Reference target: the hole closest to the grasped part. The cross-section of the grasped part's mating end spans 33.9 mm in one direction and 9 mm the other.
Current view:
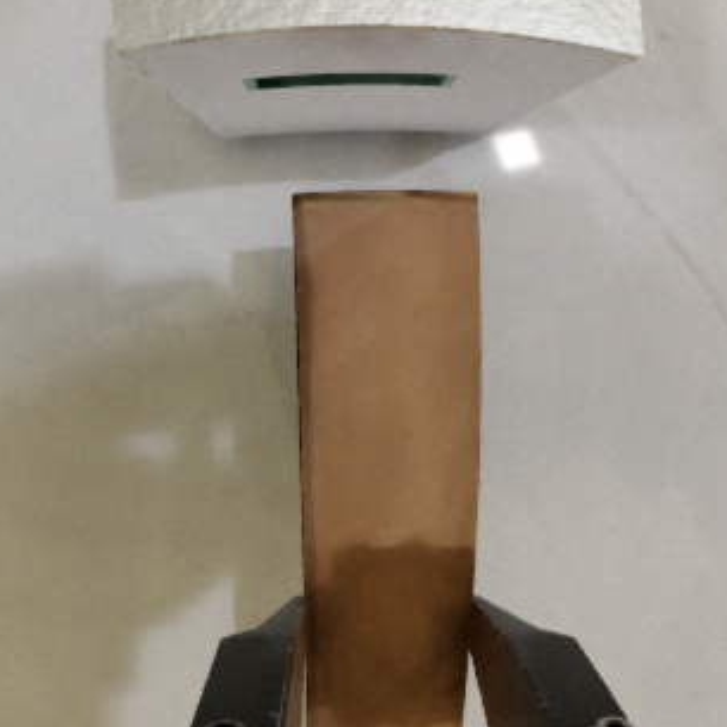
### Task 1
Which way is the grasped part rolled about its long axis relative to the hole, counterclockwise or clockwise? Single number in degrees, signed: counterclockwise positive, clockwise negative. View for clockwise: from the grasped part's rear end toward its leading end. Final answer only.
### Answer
-2
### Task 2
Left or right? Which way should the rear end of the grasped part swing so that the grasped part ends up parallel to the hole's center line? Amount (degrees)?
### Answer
0°
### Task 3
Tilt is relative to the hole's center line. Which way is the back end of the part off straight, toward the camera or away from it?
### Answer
Toward the camera, by 14°.
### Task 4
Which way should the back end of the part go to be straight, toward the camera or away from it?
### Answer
Away from the camera, by 14°.
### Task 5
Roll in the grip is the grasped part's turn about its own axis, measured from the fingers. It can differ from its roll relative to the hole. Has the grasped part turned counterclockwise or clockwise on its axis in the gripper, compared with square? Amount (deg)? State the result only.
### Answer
clockwise, 2°
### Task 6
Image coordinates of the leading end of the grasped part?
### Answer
[384, 193]
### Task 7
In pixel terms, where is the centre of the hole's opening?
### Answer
[349, 79]
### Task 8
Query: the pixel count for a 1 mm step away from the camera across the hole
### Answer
1.2
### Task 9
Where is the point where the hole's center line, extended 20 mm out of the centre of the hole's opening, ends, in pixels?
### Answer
[355, 174]
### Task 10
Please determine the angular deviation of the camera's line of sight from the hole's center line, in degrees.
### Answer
76°
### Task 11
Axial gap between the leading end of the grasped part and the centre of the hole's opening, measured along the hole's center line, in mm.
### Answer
24.0 mm
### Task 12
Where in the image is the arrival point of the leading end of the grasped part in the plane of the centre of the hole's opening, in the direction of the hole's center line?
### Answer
[378, 78]
